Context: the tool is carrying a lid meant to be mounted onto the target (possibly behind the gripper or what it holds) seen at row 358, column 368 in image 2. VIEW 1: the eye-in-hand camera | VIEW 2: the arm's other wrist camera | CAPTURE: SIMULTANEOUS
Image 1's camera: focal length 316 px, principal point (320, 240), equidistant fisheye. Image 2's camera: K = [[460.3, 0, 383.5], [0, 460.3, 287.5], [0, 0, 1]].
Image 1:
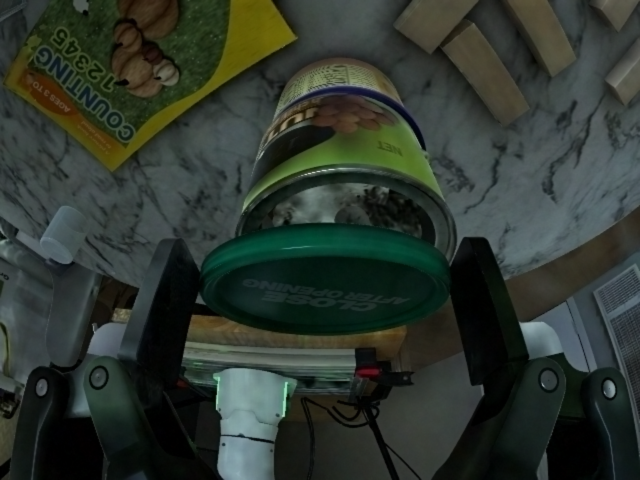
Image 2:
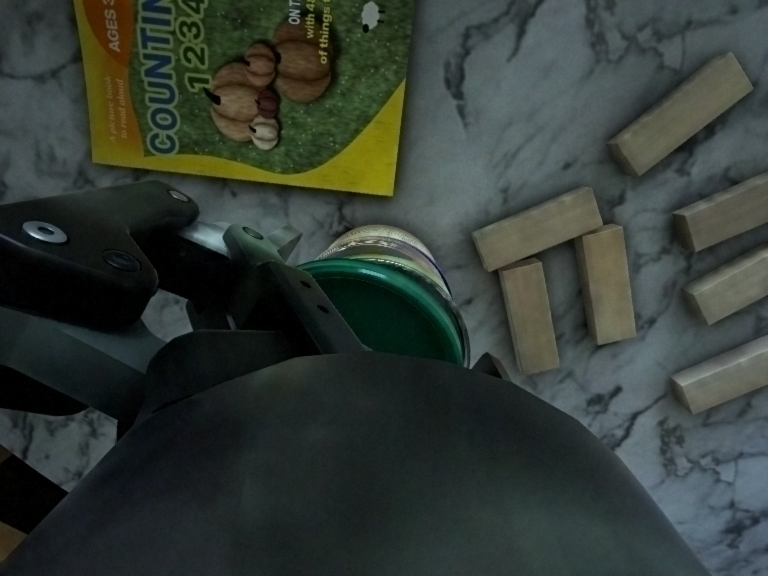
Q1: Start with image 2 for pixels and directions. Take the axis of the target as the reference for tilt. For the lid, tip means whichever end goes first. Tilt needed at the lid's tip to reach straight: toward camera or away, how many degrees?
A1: Away, 11°
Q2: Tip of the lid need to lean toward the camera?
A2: No
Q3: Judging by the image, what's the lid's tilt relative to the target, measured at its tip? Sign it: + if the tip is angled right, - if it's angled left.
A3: 4°
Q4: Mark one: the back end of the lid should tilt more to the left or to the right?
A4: right
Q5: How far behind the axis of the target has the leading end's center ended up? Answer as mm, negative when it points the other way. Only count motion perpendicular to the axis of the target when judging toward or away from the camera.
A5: -2.7
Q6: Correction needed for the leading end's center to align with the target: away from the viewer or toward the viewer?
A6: away
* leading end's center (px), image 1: (325, 288)
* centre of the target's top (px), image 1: (346, 260)
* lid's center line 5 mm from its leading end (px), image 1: (325, 302)
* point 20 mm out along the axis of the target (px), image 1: (348, 307)
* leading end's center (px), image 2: (349, 361)
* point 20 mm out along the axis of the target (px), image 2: (365, 380)
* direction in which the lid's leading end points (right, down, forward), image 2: [0.12, -0.43, 0.90]
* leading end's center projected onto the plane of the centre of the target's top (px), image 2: (352, 349)
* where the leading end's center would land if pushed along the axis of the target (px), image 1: (325, 261)
